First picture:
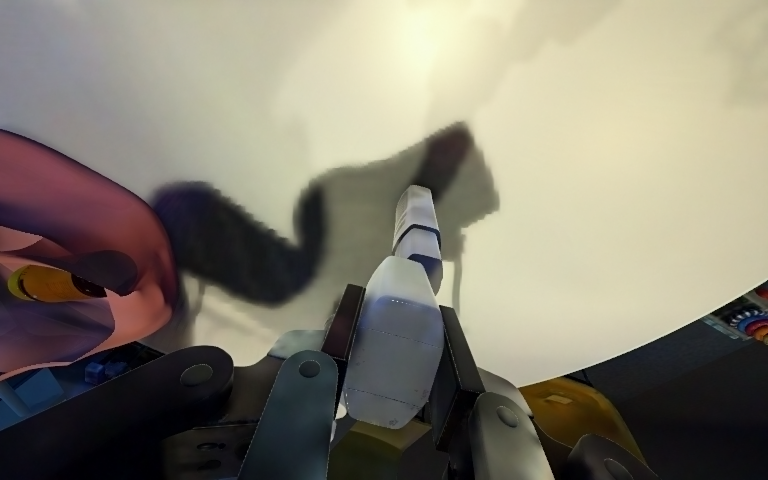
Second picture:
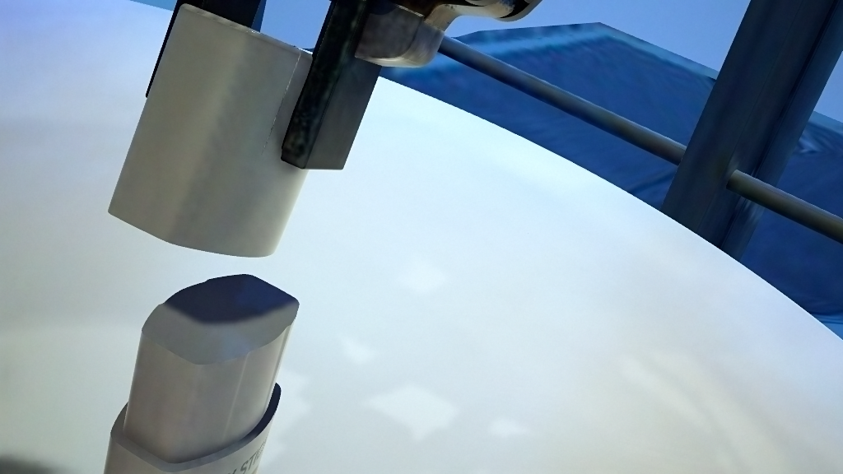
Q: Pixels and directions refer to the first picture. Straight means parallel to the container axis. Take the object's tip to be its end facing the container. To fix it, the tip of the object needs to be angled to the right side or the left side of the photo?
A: It needs to be angled to the right side.
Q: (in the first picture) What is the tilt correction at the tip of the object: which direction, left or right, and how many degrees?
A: Right, 2°
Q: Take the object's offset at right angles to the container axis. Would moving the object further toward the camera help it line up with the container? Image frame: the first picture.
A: No
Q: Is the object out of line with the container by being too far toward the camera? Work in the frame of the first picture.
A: Yes
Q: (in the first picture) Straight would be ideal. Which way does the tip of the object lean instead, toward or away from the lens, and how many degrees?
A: Away from the lens, 19°
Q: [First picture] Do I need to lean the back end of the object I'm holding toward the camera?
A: No.
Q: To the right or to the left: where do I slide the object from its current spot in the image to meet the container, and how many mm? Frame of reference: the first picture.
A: To the right, 11 mm
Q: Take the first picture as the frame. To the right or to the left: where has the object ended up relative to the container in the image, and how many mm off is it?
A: To the left, 11 mm
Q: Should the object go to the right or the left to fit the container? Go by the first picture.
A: It should go to the right.
